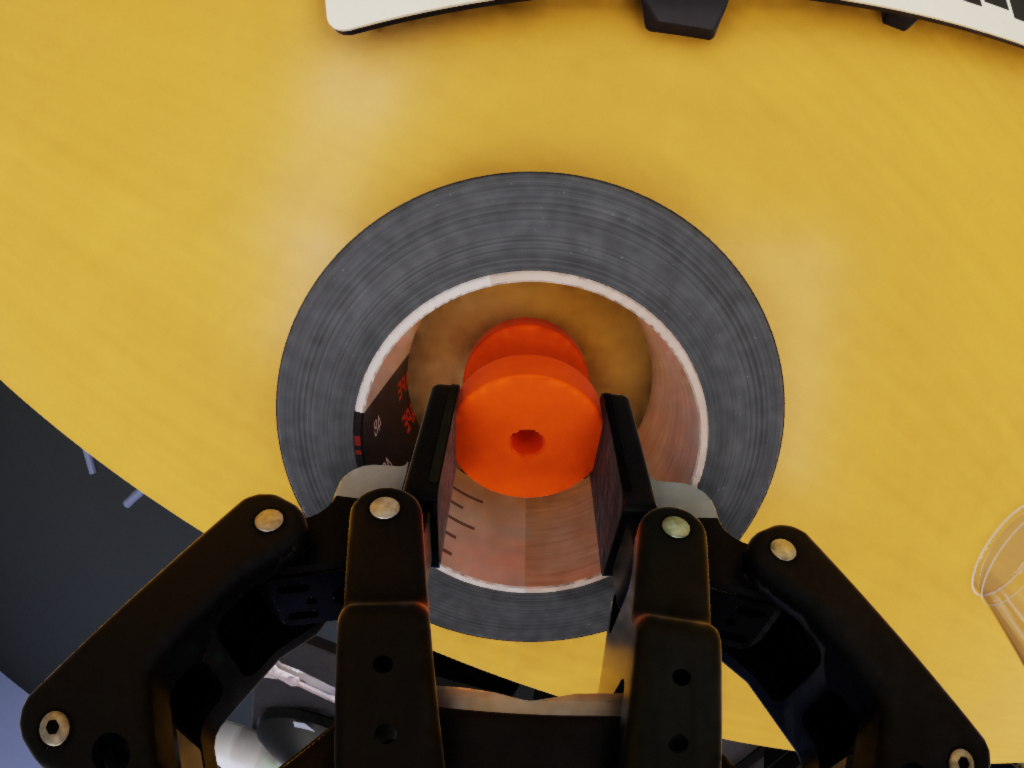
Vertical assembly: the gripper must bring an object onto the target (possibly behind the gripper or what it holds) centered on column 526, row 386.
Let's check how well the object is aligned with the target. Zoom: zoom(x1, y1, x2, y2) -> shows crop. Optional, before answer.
zoom(400, 280, 660, 540)
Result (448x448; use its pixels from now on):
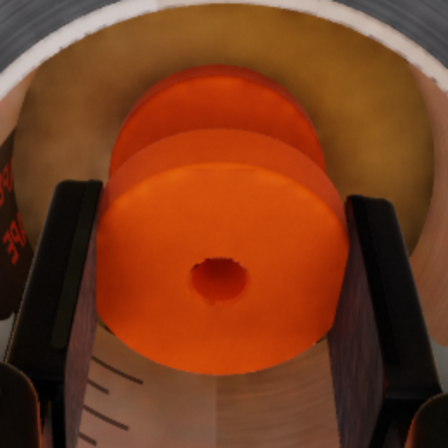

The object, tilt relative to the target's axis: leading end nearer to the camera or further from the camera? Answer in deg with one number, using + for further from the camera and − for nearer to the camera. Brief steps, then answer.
Leading end at [219, 237]
10 mm back along its center line: [219, 281]
If it were straight, that would be at [219, 266]
The difference has a component of 16.2 px further from the camera
At about 6.89 px/mm, that's 16.2 / 6.89 = 2.4 mm
Its tail end leans asin(2.4 / 10) = 14° that way, so its leading end points nearer to the camera
=> -14

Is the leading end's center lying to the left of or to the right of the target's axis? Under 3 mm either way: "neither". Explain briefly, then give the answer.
Leading end at [219, 237], target at [217, 183]
Gap along the axis ≈ 22.5 mm
Pushed straight on, it lands at [219, 183]
Its miss has a component of 2.1 px to the right
Scale that way ≈ 6.1 px/mm
Offset = 2.1 / 6.1 = 0.3 mm
=> neither

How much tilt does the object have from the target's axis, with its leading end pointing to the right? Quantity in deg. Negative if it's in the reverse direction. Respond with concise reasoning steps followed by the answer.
Leading end at [219, 237]
10 mm back along its center line: [219, 281]
If it were straight, that would be at [219, 266]
The difference has a component of 0.5 px to the left
At about 7.62 px/mm, that's 0.5 / 7.62 = 0.1 mm
Its tail end leans asin(0.1 / 10) = 1° that way, so its leading end points to the right
=> 1
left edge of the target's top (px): [107, 183]
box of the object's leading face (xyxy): [93, 125, 347, 331]
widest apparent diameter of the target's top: 218 px
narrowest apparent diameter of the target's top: 205 px
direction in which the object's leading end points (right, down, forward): [0.03, -0.54, 0.84]
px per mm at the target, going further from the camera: 5.8
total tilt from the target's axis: 14 deg
